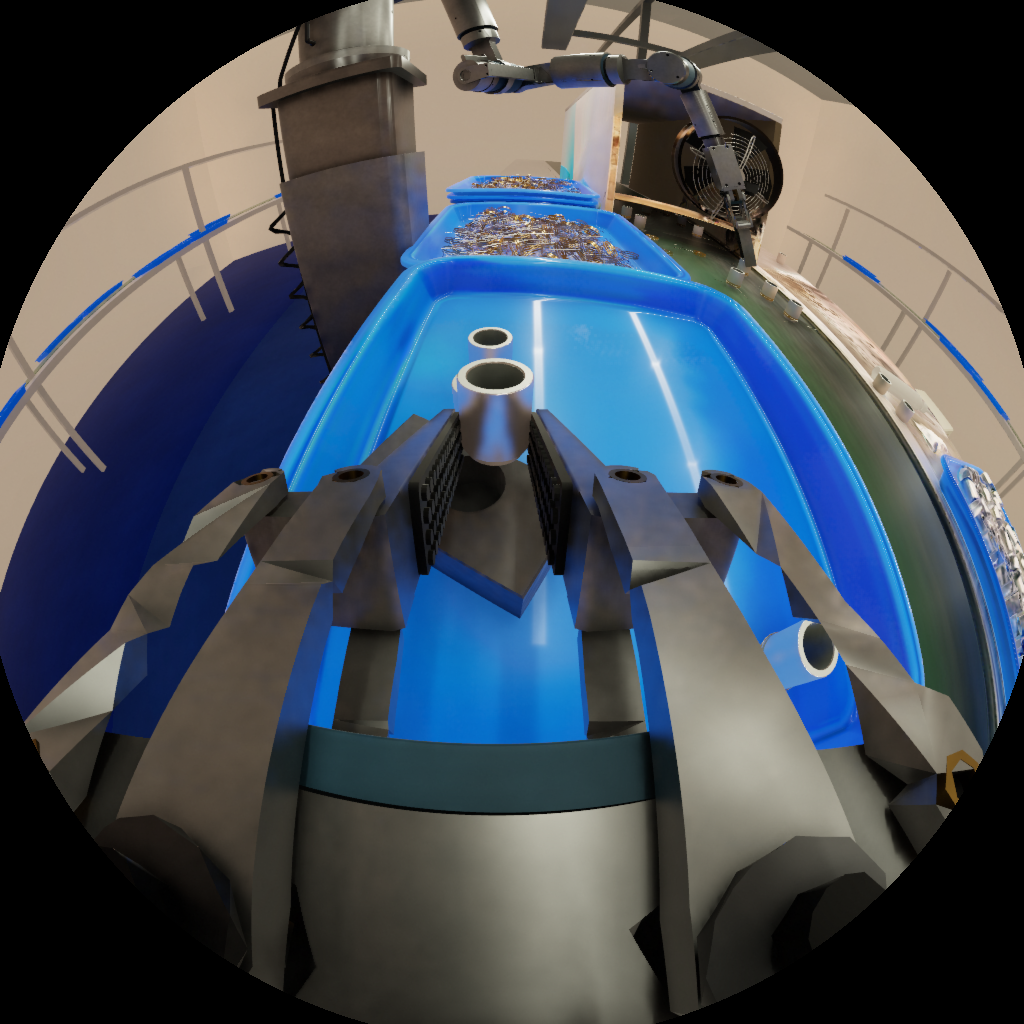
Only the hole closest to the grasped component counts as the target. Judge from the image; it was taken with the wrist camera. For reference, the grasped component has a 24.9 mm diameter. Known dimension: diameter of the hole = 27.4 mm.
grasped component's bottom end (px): (495, 447)
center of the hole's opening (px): (470, 482)
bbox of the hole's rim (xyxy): [434, 455, 505, 511]
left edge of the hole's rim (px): (434, 484)
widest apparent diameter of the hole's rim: 71 px
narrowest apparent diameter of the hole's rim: 56 px
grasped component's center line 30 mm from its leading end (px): (495, 377)
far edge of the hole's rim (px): (469, 455)
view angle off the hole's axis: 38°
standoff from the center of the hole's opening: 11.7 mm
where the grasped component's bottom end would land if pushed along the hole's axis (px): (495, 467)
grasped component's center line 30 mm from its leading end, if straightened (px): (494, 383)
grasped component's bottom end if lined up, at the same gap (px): (468, 462)
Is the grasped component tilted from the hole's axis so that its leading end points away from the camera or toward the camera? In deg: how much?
toward, 7°
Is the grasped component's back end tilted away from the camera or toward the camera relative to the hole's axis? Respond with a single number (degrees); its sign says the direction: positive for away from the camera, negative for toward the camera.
+7
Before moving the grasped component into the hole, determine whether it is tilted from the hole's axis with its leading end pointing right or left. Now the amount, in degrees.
left, 1°
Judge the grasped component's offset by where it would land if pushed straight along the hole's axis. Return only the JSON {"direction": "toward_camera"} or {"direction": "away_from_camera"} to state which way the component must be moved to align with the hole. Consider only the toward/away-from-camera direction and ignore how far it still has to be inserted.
{"direction": "toward_camera"}
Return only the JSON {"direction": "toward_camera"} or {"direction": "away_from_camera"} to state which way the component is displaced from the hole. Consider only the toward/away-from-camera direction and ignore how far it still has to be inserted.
{"direction": "away_from_camera"}
